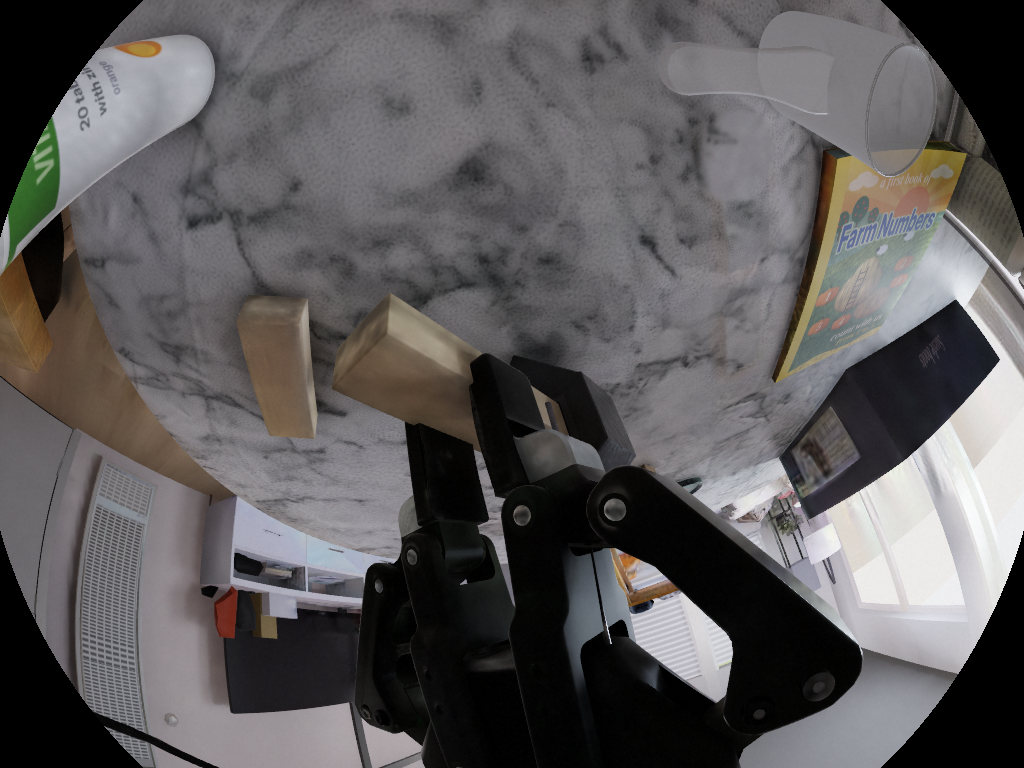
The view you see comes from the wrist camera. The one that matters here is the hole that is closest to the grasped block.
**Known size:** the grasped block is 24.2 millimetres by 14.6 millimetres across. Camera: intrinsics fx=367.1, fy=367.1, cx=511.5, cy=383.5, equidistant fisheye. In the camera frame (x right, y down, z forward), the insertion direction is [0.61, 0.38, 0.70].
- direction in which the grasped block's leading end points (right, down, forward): [0.62, 0.39, 0.68]

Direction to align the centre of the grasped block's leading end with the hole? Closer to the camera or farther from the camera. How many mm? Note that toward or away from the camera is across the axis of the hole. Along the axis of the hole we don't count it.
farther, 3.0 mm

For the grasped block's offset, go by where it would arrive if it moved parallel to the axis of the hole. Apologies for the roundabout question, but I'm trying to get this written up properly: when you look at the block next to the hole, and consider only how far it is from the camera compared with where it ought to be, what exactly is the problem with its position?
It's too close to the camera

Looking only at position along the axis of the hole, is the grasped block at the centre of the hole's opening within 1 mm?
no
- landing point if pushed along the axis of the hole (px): (542, 437)

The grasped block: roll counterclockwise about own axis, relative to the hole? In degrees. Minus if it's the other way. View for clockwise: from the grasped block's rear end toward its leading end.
0
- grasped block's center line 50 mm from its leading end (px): (434, 381)
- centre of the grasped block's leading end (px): (537, 435)
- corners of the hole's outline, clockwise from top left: (506, 432), (558, 400), (571, 437), (515, 468)
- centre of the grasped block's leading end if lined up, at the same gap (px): (531, 432)

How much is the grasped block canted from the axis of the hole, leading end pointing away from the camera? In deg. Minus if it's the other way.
-1
